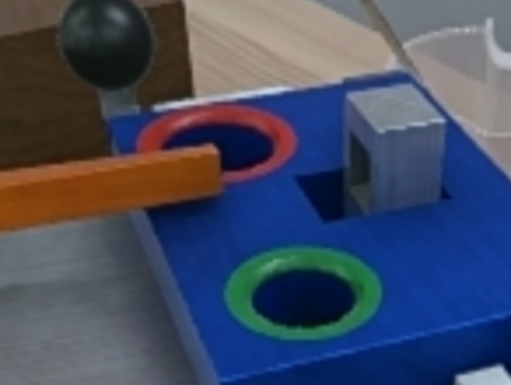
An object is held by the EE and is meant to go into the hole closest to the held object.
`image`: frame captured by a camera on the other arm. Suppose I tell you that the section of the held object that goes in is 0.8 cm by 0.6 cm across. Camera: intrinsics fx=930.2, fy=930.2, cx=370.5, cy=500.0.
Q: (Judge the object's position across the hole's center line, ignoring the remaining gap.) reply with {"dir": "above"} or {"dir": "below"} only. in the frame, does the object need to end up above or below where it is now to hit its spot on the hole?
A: {"dir": "below"}
